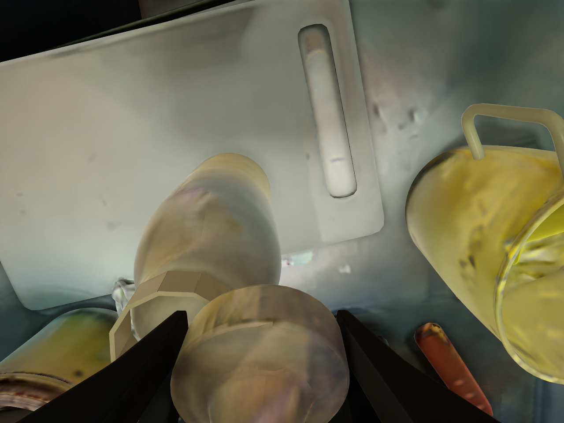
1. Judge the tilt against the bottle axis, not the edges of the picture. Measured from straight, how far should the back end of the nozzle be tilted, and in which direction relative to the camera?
5°, toward the camera
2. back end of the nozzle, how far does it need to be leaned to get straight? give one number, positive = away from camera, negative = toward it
-5°
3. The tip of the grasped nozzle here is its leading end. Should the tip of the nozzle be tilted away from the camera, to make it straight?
Yes
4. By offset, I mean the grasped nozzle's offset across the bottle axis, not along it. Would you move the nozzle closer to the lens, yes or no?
No
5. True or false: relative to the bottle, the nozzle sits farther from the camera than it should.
False
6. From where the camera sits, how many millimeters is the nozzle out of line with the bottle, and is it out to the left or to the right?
24.9 mm, to the right
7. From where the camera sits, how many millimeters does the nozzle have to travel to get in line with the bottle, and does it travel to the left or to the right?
24.9 mm, to the left
